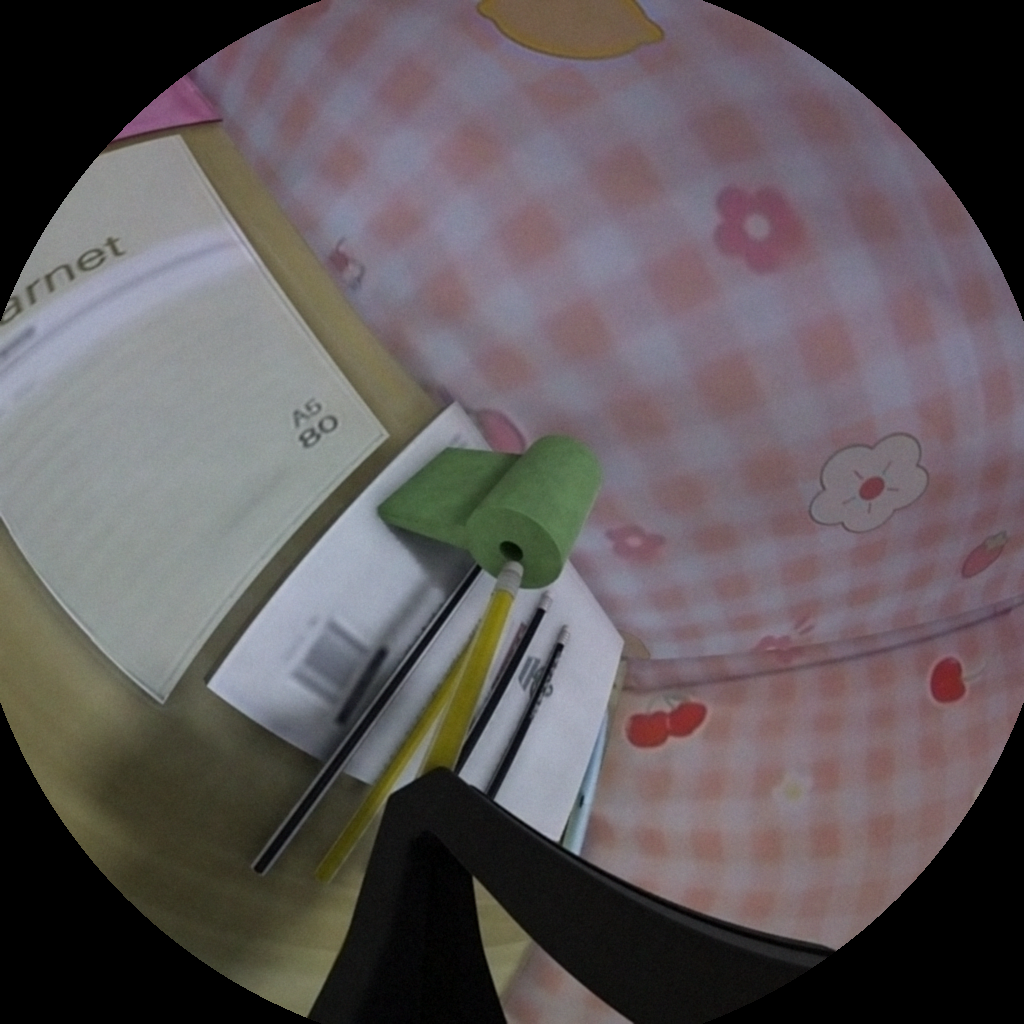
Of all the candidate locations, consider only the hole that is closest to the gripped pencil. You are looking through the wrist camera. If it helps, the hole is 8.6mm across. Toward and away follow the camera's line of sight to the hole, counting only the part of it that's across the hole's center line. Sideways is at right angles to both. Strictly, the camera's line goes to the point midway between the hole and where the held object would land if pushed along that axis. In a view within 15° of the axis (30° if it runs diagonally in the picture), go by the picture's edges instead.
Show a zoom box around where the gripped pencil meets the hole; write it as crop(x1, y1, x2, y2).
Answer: crop(450, 520, 580, 650)
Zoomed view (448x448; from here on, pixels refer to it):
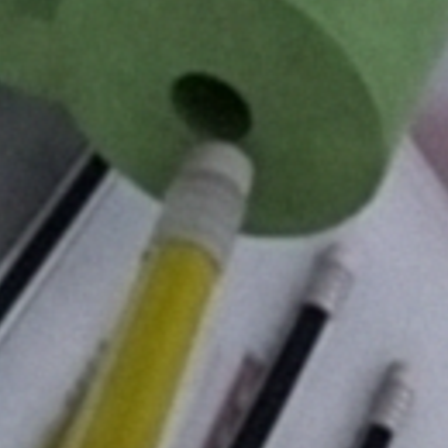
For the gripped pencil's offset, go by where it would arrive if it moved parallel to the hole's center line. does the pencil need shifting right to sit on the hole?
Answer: no
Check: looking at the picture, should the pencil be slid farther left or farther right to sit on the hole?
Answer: Farther left
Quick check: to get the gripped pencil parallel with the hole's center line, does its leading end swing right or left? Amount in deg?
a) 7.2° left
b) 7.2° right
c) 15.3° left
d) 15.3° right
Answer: b
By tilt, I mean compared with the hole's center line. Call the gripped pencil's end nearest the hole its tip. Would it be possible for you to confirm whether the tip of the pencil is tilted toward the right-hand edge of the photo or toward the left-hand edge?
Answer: It is tilted toward the left-hand edge.
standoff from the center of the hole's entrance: 1.2 mm
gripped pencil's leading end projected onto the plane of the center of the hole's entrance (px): x=225, y=156
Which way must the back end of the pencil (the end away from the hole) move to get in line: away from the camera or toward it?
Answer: Away from the camera
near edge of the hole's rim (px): x=226, y=81
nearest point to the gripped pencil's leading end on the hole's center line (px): x=205, y=115
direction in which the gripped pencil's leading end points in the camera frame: [0.23, -0.50, 0.83]
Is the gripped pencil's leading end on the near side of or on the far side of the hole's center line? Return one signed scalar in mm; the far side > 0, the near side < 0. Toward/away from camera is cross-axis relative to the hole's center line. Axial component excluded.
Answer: 4.9
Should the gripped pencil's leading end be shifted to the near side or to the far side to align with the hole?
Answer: near side
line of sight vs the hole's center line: 49.5°
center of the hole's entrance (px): x=210, y=108
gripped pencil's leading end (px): x=220, y=164
